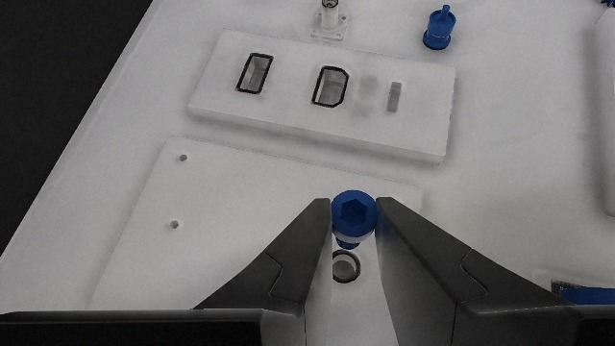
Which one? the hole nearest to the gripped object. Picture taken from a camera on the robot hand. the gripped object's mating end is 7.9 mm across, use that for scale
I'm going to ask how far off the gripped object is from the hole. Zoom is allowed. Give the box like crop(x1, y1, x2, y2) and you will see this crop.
crop(270, 190, 420, 340)
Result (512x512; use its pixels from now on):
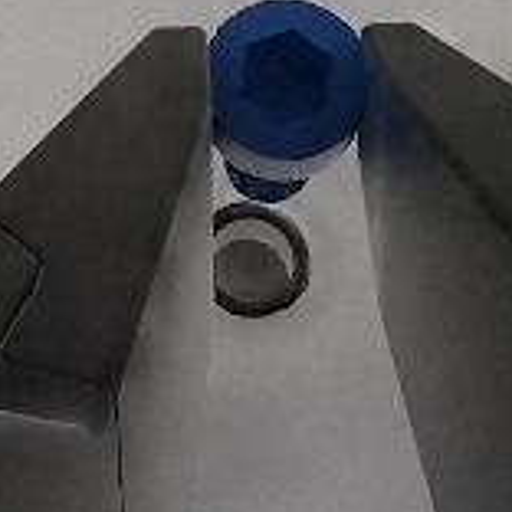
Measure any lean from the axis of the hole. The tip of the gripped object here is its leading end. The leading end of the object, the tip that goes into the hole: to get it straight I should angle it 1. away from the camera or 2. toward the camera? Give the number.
2
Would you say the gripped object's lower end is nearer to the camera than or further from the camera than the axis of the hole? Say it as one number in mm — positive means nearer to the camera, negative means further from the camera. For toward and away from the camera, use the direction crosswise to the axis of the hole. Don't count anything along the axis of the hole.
-1.7
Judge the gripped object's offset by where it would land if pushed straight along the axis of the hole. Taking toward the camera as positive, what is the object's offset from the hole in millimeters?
-1.7 mm
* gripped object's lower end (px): (267, 160)
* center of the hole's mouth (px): (250, 259)
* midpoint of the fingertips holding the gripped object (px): (269, 90)
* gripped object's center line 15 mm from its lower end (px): (276, 119)
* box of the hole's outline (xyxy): [208, 217, 293, 301]
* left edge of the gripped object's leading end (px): (224, 153)
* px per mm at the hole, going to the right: 9.4
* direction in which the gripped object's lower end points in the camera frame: [0.04, 0.37, 0.93]
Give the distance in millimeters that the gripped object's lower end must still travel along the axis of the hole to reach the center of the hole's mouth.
Hard to tell from nearly end-on: probably 22 to 39 mm. A side view would help.
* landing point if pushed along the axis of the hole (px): (254, 244)
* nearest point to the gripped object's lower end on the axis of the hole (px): (263, 177)
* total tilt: 6°
